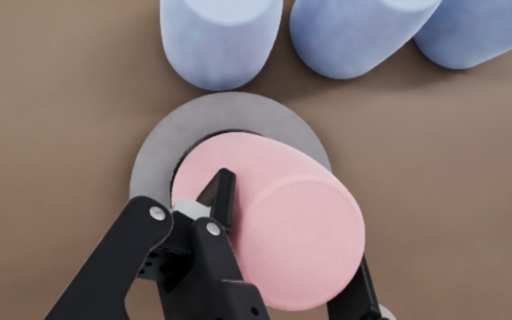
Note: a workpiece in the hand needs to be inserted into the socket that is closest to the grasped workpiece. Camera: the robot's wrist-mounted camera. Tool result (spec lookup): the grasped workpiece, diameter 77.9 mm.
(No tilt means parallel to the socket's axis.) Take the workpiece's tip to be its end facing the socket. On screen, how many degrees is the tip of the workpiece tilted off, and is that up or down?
7°, up

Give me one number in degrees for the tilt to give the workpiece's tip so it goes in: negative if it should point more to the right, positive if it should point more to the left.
-9°

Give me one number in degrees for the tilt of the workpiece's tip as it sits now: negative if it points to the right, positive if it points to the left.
+9°
